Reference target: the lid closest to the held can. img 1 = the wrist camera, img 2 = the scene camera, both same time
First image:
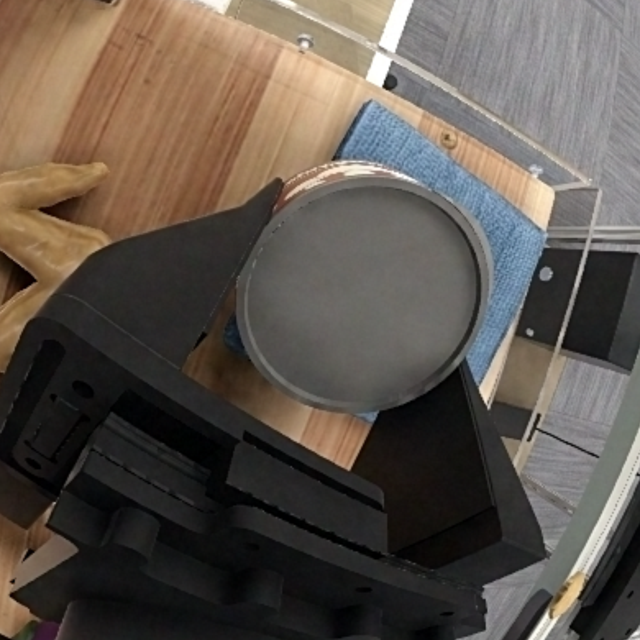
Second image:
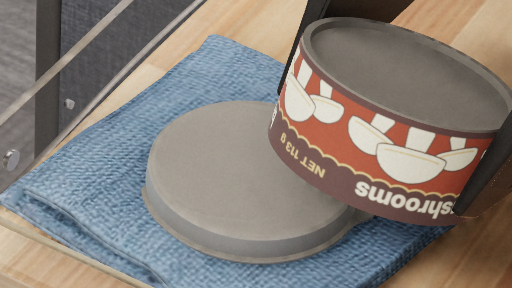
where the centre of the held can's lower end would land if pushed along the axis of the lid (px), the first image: [335, 263]
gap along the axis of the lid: 12.9 mm
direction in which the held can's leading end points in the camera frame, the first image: [-0.06, -0.31, 0.95]
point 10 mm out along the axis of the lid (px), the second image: [256, 139]
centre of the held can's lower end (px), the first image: [349, 266]
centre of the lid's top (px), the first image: [427, 279]
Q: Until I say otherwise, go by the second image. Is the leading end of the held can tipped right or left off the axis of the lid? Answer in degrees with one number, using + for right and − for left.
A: -12
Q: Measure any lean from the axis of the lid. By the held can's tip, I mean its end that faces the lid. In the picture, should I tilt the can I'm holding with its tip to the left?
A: No
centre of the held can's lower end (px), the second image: [375, 163]
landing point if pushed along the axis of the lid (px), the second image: [369, 197]
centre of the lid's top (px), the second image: [254, 165]
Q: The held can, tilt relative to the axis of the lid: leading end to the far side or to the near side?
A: near side
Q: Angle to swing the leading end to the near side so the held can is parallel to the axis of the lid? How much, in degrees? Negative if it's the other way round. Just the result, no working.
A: -16
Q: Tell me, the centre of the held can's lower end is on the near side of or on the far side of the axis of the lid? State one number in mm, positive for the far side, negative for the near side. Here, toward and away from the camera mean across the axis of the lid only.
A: -6.6
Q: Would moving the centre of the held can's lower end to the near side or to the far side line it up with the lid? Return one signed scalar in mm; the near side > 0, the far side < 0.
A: -6.6
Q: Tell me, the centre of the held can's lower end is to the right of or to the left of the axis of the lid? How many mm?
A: right, 34.9 mm
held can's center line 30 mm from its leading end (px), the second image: [411, 72]
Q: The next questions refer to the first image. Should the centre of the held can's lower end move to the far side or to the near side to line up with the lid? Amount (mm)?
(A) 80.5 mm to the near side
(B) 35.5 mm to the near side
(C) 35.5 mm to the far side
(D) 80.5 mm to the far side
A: C
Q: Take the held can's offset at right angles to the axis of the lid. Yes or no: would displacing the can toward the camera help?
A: No
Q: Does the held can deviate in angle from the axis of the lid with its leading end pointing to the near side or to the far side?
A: far side
